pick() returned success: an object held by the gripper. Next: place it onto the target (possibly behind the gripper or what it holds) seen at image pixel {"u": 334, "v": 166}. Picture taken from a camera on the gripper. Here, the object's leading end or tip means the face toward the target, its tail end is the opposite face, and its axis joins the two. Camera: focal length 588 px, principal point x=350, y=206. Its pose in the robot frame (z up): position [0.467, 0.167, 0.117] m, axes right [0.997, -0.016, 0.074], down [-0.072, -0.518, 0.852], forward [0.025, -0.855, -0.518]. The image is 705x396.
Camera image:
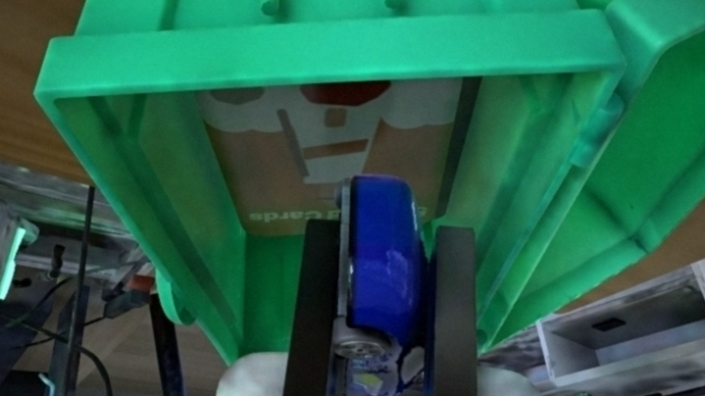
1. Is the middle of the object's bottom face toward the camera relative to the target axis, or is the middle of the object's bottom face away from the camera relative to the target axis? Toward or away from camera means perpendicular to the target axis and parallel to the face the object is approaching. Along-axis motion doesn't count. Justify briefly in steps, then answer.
Leading end at x=367, y=240, target at x=334, y=166
Gap along the axis ≈ 23.7 mm
Pushed straight on, it lands at x=358, y=158
Its miss has a component of 5.6 px toward the camera
Scale that way ≈ 2.26 px/mm
Offset = 5.6 / 2.26 = 2.5 mm
So: toward

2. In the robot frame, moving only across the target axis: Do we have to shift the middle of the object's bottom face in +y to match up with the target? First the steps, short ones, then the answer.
Move right ≈ -6.4 mm, along [1.00, 0.03, 0.00]
Move away from the camera ≈ 2.5 mm, along [0.03, -1.00, 0.00]
y: -6.4 × 0.03 + 2.5 × -1.0 = -2.7 mm
So: no

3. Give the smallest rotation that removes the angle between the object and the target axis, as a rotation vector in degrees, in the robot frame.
[0, 6, 0]

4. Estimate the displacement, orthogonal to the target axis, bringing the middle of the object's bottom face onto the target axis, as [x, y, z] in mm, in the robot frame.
[-6.3, -2.7, 0.0]

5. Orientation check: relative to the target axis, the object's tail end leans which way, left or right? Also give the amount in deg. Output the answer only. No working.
left, 6 degrees

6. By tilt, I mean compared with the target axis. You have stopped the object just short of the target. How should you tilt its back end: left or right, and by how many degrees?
Right, 6°

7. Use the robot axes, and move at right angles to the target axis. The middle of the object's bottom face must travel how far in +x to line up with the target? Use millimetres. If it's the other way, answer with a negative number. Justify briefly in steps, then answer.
Move right ≈ -6.4 mm, along [1.00, 0.03, 0.00]
Move away from the camera ≈ 2.5 mm, along [0.03, -1.00, 0.00]
x: -6.4 × 1.0 + 2.5 × 0.03 = -6.3 mm
So: -6.3
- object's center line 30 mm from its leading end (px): x=365, y=367
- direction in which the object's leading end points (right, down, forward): [0.03, -0.85, 0.52]
